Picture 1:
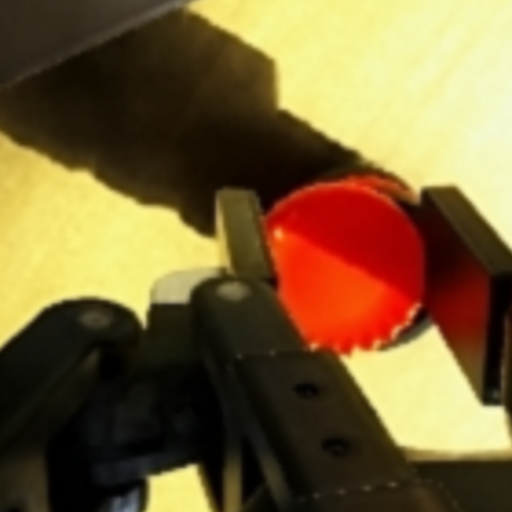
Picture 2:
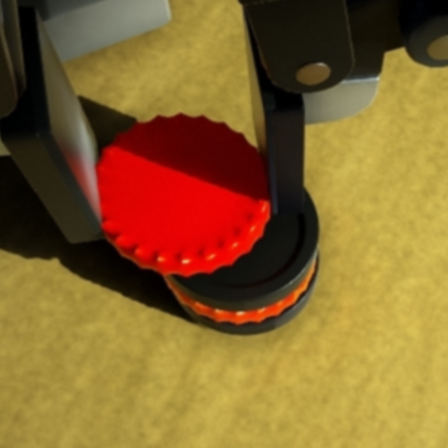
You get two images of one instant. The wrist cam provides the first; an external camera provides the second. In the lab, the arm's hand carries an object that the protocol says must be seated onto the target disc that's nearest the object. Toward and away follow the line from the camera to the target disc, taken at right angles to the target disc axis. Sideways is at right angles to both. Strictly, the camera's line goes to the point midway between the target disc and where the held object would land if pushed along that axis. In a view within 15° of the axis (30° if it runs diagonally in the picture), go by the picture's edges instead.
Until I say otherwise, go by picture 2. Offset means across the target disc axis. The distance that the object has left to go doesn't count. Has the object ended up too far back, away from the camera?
Yes
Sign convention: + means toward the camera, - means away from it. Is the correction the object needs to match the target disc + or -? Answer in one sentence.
The correction is +.
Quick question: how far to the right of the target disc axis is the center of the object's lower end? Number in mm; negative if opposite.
-8.6
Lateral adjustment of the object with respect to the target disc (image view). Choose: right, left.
Right
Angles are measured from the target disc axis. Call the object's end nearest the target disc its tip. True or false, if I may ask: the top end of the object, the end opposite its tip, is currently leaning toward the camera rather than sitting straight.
False
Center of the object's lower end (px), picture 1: x=332, y=263
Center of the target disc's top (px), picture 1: x=374, y=277
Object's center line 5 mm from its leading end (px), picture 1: x=337, y=274
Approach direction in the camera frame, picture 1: [-0.03, -0.27, 0.96]
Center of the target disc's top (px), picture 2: x=236, y=224
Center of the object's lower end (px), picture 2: x=186, y=202
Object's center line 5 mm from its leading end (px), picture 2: x=182, y=188
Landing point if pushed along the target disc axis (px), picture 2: x=187, y=208
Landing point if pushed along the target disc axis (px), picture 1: x=329, y=257
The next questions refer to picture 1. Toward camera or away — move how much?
8.0 mm away from the camera.
